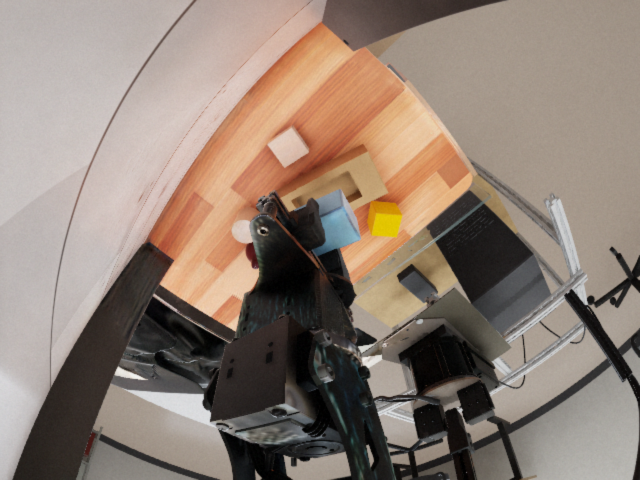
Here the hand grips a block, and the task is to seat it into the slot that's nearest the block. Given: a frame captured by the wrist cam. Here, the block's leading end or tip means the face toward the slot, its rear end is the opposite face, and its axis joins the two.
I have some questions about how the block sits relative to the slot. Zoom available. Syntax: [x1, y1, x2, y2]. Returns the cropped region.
[260, 110, 440, 290]
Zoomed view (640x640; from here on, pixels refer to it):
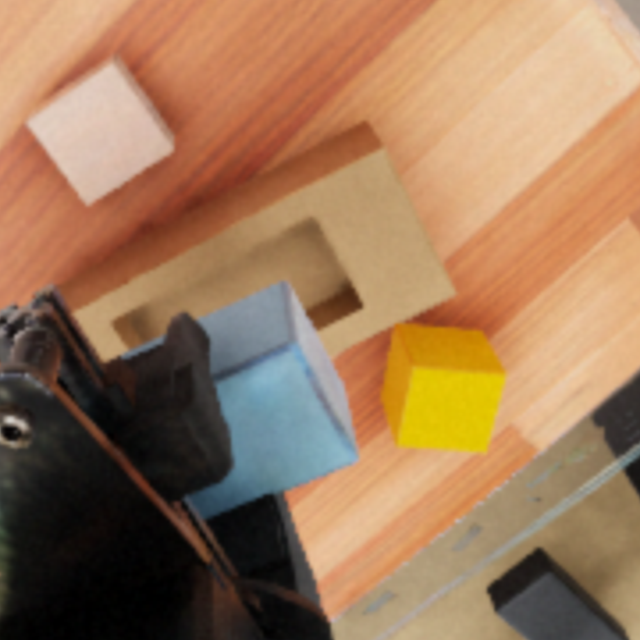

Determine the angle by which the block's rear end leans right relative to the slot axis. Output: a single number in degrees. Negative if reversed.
-2

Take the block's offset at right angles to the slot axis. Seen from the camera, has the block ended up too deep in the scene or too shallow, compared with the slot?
Too shallow

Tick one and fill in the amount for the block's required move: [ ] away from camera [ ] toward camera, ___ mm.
Away from camera, 16.9 mm

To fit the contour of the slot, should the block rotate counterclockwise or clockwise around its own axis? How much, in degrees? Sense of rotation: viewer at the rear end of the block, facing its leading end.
Counterclockwise, 2°

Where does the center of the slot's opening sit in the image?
(237, 314)

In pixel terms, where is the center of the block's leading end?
(184, 392)

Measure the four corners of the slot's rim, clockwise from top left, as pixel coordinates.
(109, 322), (314, 214), (365, 307), (166, 407)

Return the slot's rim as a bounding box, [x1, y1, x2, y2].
[109, 214, 365, 407]

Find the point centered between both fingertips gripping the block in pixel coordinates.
(183, 424)

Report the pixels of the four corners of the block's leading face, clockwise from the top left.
(25, 397), (288, 275), (345, 388), (92, 496)

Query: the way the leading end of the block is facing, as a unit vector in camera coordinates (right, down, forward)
[0.00, -0.55, 0.84]

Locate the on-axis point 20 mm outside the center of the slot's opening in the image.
(241, 346)

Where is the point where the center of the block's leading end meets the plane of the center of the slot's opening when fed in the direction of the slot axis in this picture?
(183, 260)
